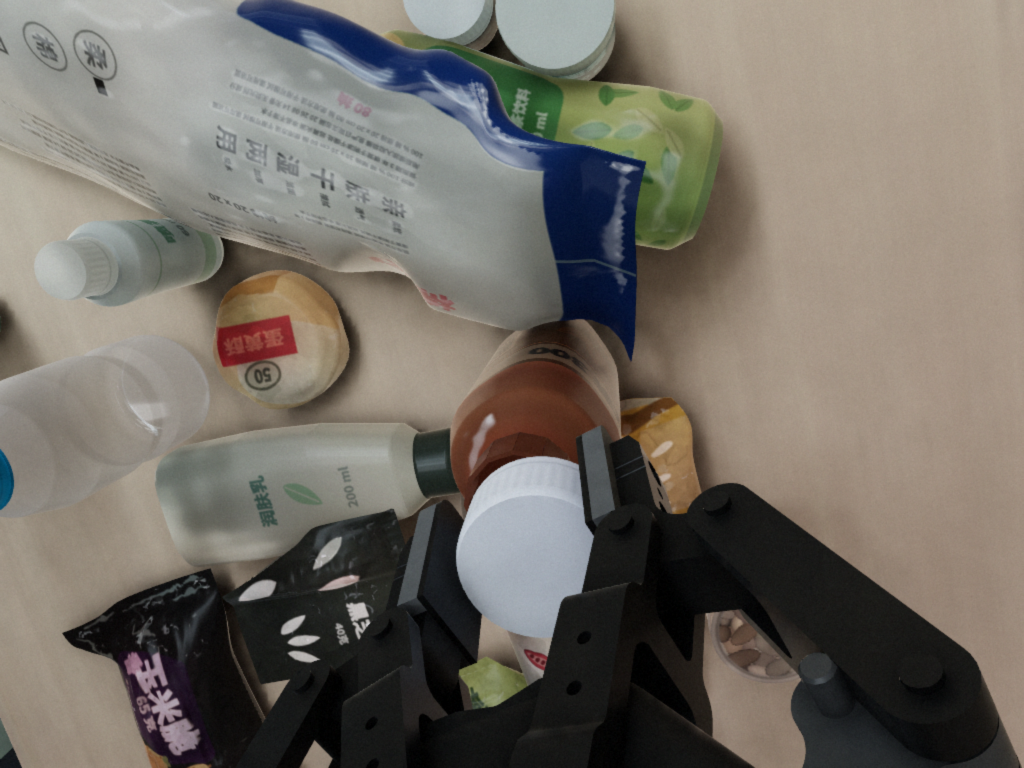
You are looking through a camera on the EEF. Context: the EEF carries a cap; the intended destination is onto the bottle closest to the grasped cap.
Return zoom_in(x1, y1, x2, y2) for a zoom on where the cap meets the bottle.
zoom_in(380, 330, 710, 660)
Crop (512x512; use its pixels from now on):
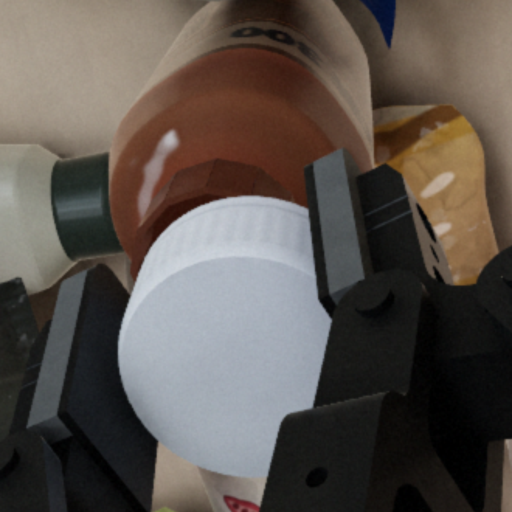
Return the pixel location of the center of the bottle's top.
[214, 268]
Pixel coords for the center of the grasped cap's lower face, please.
[255, 301]
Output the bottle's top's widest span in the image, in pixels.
172
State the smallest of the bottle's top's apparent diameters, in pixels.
155
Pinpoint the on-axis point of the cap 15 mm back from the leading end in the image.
[248, 349]
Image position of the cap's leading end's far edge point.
[229, 401]
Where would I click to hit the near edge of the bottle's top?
[234, 189]
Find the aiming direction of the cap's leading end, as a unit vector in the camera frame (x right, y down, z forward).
[0.11, -0.31, 0.94]
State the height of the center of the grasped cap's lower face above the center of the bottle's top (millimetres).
34
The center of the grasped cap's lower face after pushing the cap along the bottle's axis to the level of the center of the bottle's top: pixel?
[270, 226]
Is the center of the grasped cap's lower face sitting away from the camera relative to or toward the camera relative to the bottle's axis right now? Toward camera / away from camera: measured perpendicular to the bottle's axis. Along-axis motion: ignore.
Toward
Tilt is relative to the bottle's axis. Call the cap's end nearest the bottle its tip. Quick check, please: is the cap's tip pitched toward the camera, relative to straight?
Yes
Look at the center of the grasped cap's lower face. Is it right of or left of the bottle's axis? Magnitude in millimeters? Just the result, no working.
8 mm right
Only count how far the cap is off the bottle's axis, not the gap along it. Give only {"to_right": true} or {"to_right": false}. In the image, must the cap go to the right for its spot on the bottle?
{"to_right": false}
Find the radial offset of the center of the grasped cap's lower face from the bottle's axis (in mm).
14
